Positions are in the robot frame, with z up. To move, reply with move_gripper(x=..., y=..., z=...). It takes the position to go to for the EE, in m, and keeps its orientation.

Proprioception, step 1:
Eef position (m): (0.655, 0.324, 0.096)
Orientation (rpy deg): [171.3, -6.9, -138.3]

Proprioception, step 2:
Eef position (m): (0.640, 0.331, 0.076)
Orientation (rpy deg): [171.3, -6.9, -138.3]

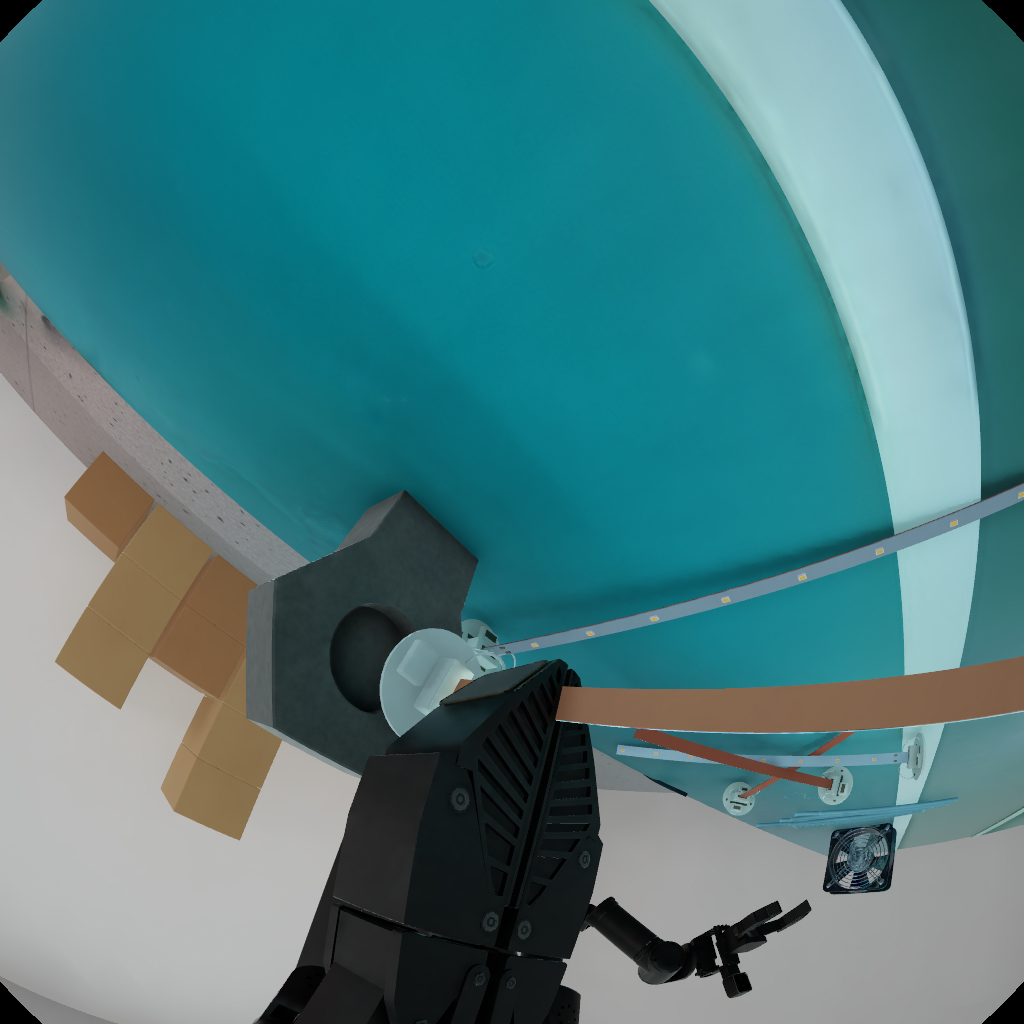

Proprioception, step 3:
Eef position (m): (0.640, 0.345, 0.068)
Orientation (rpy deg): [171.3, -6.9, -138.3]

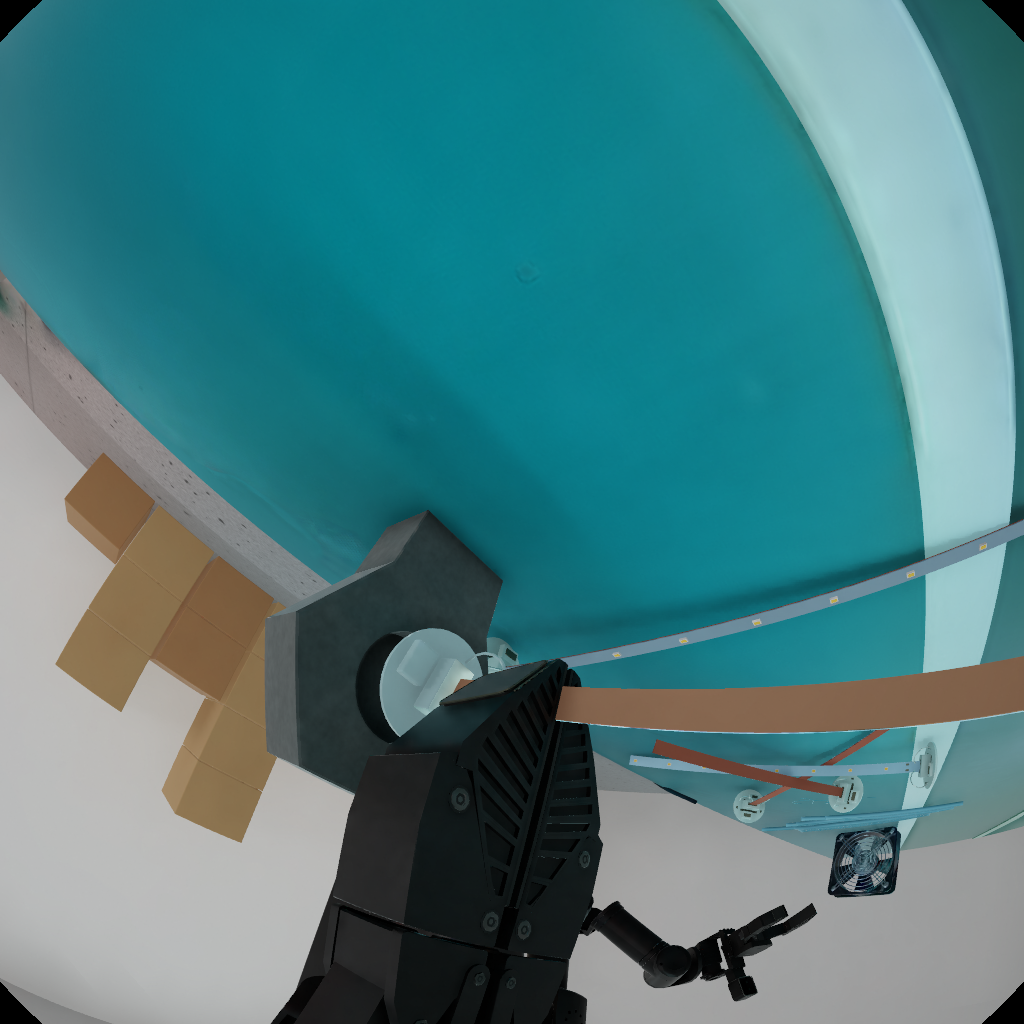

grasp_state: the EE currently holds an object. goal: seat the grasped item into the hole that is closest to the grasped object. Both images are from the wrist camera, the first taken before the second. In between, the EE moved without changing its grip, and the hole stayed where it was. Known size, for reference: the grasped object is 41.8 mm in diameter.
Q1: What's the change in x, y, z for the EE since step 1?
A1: (-0.015, 0.021, -0.028)
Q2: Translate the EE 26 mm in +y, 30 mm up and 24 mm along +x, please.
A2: move_gripper(x=0.664, y=0.371, z=0.098)
